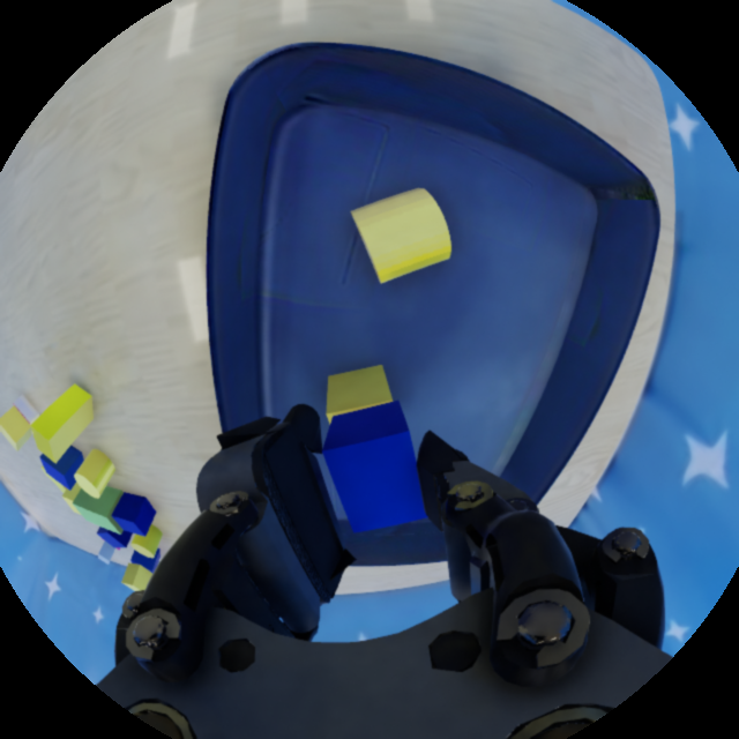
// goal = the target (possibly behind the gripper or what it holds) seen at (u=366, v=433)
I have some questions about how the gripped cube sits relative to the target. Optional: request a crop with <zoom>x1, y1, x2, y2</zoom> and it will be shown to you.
<zoom>310, 380, 480, 550</zoom>
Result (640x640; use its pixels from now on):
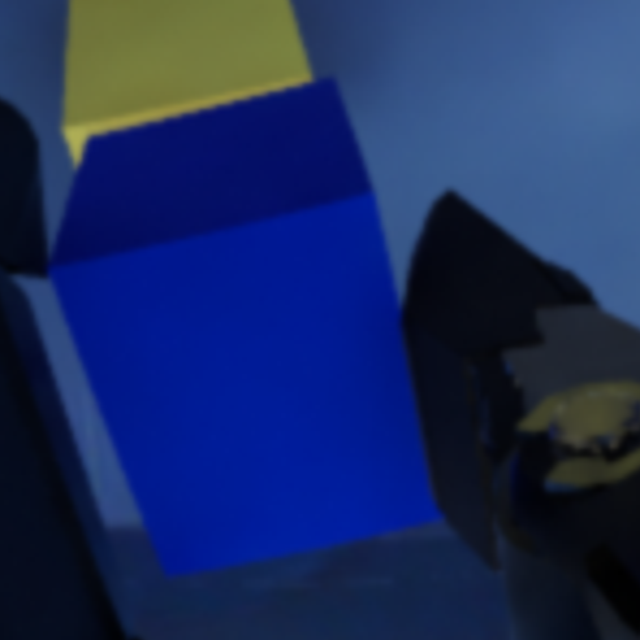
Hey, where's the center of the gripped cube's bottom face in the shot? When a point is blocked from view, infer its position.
(250, 252)
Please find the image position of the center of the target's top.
(213, 201)
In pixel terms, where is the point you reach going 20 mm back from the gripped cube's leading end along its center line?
(256, 348)
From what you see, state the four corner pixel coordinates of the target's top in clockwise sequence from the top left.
(61, 128), (313, 75), (348, 263), (127, 307)
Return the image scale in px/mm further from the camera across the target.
6.6
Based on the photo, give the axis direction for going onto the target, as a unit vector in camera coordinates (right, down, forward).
[-0.08, -0.46, 0.88]
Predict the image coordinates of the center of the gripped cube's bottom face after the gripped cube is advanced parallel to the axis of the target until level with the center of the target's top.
(244, 213)
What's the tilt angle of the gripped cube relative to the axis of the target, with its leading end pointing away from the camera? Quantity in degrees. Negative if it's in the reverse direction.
16
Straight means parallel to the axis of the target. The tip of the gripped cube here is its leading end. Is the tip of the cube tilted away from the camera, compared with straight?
Yes
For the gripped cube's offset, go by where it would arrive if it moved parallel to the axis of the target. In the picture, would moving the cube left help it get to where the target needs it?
Yes
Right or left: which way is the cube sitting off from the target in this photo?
right
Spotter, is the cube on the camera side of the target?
No
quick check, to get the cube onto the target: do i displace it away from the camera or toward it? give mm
toward the camera, 2 mm
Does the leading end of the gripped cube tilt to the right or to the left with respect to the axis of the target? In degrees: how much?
2° right
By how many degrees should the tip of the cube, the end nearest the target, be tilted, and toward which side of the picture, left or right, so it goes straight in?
2° to the left
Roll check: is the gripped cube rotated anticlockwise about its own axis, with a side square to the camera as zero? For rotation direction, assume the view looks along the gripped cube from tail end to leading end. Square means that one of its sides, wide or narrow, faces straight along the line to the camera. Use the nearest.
Yes
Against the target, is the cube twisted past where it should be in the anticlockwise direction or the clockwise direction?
anticlockwise
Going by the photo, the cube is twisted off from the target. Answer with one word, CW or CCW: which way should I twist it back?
CW
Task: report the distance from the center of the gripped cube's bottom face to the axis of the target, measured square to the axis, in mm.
4
